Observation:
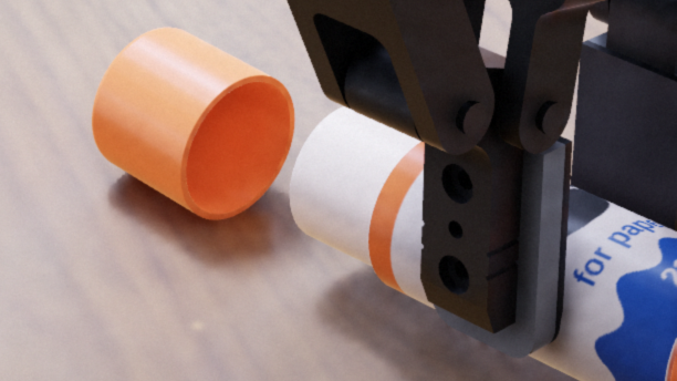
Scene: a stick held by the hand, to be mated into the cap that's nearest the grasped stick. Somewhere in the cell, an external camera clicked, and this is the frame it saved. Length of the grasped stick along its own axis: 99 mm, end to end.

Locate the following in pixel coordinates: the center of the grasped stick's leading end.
(339, 171)
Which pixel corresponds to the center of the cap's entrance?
(239, 148)
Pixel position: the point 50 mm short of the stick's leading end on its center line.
(559, 274)
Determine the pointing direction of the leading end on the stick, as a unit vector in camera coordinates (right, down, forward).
[-0.70, -0.35, 0.63]
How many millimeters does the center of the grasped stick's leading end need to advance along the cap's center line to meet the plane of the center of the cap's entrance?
22 mm
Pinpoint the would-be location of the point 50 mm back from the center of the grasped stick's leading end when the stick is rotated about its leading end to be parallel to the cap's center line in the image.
(556, 291)
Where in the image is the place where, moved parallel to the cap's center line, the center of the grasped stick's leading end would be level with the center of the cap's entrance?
(250, 121)
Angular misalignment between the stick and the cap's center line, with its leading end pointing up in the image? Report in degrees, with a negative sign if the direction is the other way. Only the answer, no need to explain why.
-3
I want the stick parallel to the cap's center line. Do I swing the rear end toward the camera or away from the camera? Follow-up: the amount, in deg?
away, 2 deg
